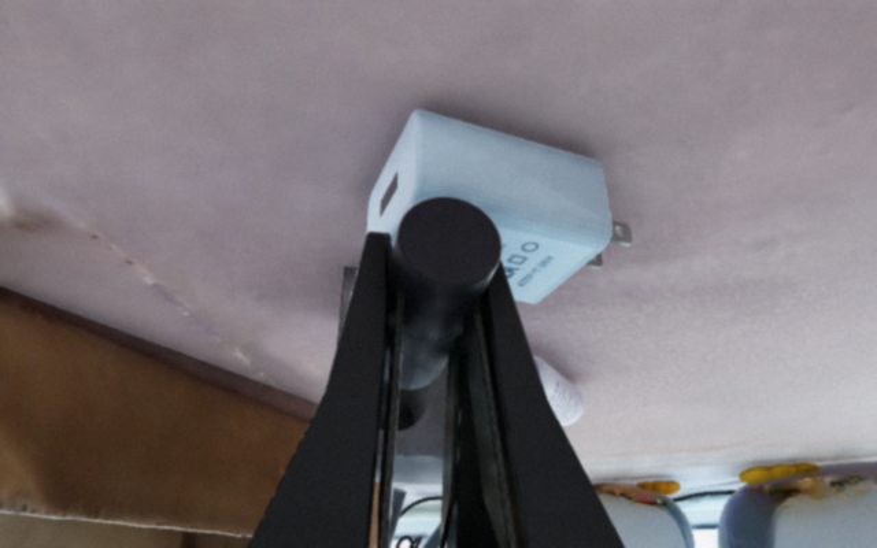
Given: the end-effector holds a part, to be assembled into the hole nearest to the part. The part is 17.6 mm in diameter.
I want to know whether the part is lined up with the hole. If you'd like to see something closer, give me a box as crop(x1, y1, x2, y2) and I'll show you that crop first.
crop(260, 200, 560, 500)
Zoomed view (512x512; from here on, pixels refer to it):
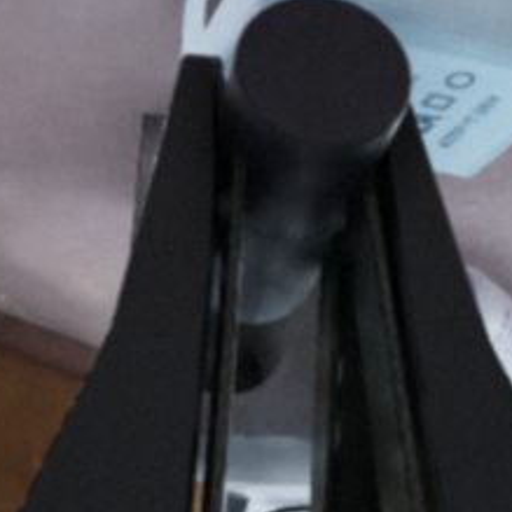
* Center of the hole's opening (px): (225, 330)
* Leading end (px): (250, 263)
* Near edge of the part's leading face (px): (229, 321)
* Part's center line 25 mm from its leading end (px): (280, 183)
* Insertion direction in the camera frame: [-0.18, 0.48, 0.86]
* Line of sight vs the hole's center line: 19°
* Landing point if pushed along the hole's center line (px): (222, 340)
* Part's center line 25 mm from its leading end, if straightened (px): (278, 185)

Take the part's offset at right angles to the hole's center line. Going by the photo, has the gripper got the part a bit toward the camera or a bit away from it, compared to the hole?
A bit toward the camera, 2 mm.

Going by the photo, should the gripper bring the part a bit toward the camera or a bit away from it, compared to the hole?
A bit away from the camera, 2 mm.

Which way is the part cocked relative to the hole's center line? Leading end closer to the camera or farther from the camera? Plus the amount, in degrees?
1° closer
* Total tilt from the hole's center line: 1°
